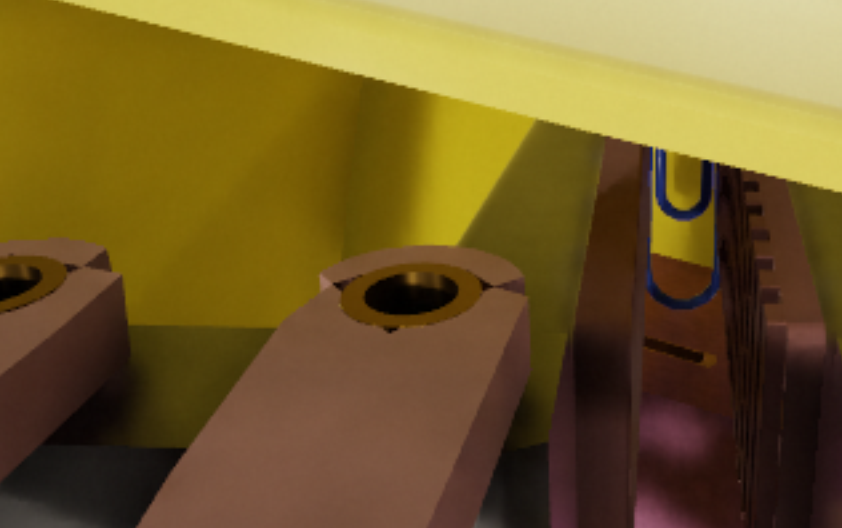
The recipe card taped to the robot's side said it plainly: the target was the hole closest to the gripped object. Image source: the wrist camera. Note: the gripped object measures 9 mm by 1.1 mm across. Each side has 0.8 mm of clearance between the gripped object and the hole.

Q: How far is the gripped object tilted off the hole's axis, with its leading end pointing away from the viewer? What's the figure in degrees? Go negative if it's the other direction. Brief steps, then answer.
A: If it were straight, the gripped object would be seen about 68° from end-on
It's seen about 79° from end-on
Its tail end leans 79 - 68 = 11° away from the viewer, so its leading end points toward the viewer
So: -11
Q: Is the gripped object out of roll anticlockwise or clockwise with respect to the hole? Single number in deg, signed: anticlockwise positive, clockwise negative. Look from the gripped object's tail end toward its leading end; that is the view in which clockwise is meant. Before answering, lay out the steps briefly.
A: Across its leading end, its midline runs from [650, 309] to [712, 310]
Matched to the hole, that would run from [651, 307] to [712, 312]
So it's rolled about 11° anticlockwise
So: 11
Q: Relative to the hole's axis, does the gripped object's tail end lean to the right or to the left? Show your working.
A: Leading end at [681, 309]
10 mm back along its center line: [683, 215]
If it were straight, that would be at [699, 221]
The difference has a component of 17.3 px to the left
At about 9.66 px/mm, that's 17.3 / 9.66 = 1.8 mm
Its tail end leans asin(1.8 / 10) = 10° that way, so its leading end points to the right
So: Left
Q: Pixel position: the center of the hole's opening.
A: [657, 345]
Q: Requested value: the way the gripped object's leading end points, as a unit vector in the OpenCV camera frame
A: [-0.01, 0.99, 0.10]
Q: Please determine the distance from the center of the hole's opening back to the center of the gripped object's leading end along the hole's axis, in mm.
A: 4.6 mm
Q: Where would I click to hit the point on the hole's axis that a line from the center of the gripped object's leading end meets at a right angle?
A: [665, 305]
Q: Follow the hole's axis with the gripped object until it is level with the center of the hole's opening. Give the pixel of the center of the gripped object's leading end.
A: [673, 349]
